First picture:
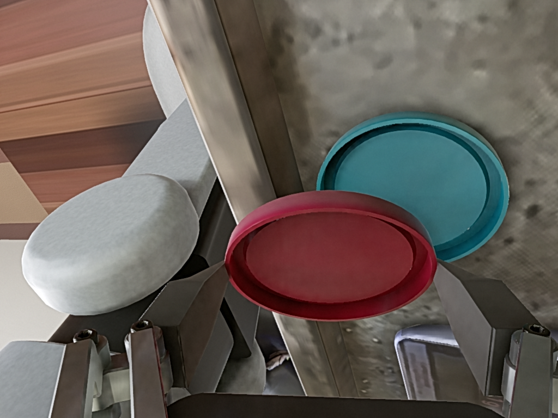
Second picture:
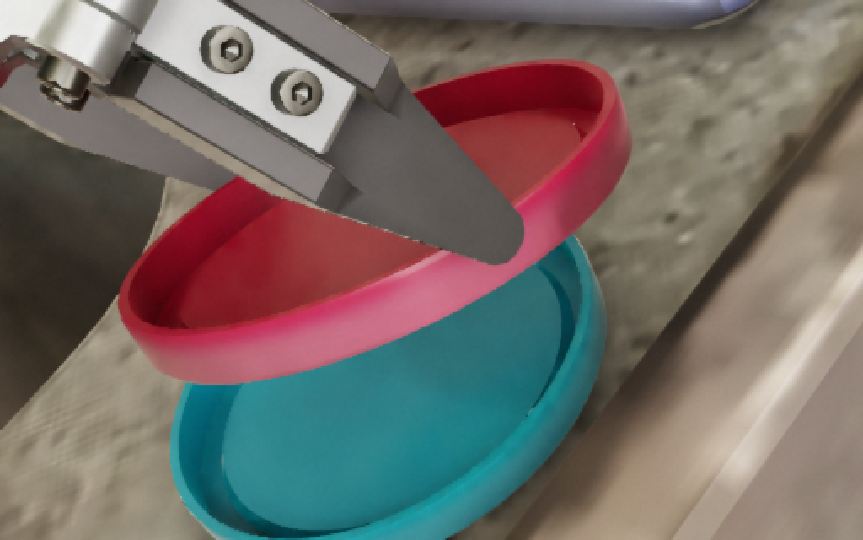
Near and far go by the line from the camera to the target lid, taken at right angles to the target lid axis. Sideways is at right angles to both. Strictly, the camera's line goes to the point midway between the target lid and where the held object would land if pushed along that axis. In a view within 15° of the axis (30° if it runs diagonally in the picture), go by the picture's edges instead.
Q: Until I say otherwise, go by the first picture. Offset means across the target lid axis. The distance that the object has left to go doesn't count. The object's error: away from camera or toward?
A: Away from the camera.

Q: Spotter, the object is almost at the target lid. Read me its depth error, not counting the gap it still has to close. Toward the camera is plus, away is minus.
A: -7.1 mm

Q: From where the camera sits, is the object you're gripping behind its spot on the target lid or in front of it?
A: Behind

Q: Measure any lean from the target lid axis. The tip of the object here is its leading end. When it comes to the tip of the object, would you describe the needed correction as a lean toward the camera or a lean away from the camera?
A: Away

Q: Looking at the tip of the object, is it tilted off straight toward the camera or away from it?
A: Toward

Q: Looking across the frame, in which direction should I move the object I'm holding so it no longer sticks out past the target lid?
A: To the right.

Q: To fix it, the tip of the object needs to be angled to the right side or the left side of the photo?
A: It needs to be angled to the right side.

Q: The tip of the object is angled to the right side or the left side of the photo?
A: It is angled to the left side.

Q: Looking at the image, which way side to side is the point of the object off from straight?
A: Left
